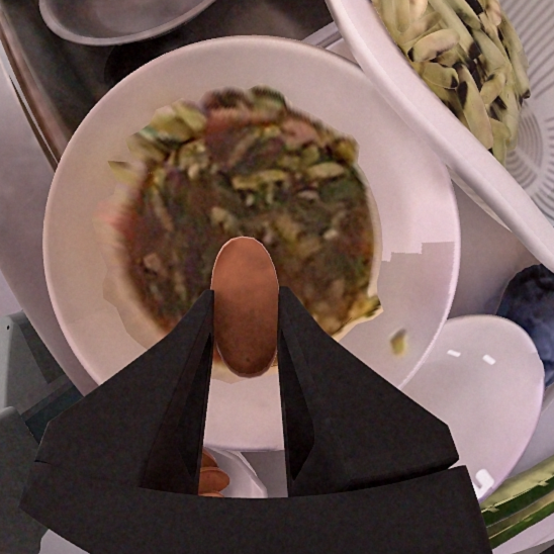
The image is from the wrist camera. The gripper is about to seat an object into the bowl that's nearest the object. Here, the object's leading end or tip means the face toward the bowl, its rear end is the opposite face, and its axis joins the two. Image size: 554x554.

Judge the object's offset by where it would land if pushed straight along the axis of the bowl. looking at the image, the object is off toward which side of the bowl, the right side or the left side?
the left side
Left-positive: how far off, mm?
2 mm
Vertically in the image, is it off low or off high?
Low
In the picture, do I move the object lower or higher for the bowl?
Move it higher in the picture.
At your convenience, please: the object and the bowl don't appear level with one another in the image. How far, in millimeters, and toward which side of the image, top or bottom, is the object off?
Toward the bottom, 25 mm
